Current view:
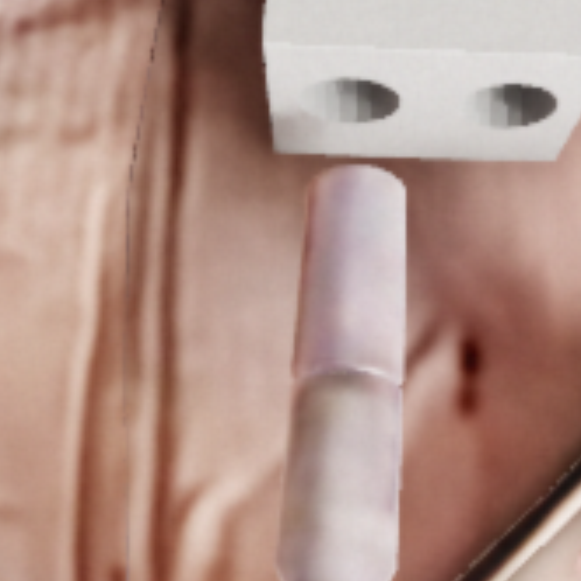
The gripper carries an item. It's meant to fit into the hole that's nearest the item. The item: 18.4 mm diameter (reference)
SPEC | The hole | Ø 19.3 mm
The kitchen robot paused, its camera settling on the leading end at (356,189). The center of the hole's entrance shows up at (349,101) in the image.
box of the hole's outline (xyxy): [298, 78, 400, 123]
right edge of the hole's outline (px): (400,103)
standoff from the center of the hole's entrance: 16.0 mm
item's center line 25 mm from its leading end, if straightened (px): (351,320)
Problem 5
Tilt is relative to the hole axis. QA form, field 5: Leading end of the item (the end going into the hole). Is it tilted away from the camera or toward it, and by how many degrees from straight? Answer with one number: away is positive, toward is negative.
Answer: 11°
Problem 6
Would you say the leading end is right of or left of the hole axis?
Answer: right
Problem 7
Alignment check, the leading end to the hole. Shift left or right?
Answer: left
